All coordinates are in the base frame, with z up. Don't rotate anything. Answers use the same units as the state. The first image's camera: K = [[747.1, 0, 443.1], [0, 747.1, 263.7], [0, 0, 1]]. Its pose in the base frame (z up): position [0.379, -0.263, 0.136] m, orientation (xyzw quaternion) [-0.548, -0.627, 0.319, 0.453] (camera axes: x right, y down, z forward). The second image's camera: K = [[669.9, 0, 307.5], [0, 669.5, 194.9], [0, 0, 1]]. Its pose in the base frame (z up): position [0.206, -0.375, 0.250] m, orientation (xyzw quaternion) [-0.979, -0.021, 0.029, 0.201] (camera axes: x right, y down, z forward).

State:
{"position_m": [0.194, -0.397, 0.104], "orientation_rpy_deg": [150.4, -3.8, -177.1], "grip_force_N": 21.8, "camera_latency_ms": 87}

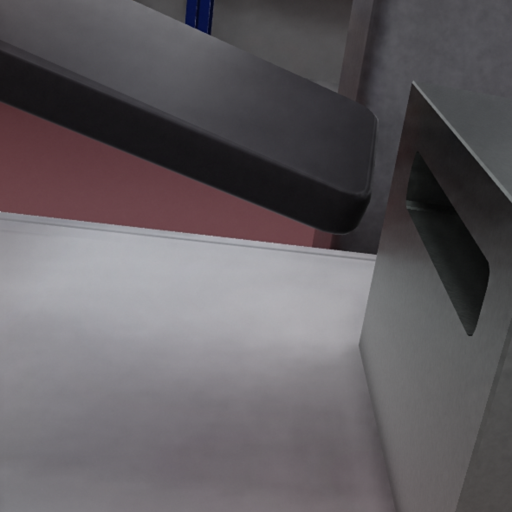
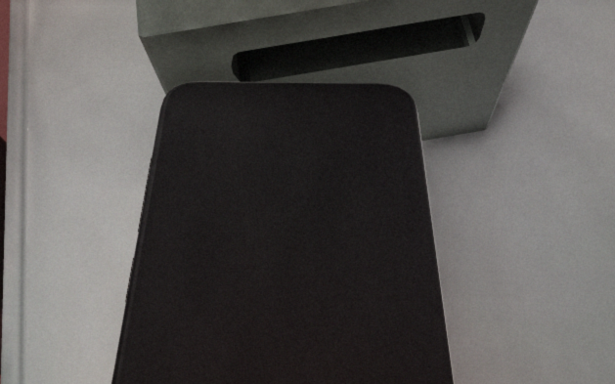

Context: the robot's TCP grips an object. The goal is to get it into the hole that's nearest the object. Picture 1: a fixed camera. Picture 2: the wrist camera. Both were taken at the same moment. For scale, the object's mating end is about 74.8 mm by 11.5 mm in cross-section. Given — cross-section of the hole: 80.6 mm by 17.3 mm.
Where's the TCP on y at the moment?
-0.397
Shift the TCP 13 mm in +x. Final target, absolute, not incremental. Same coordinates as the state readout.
[0.207, -0.397, 0.104]
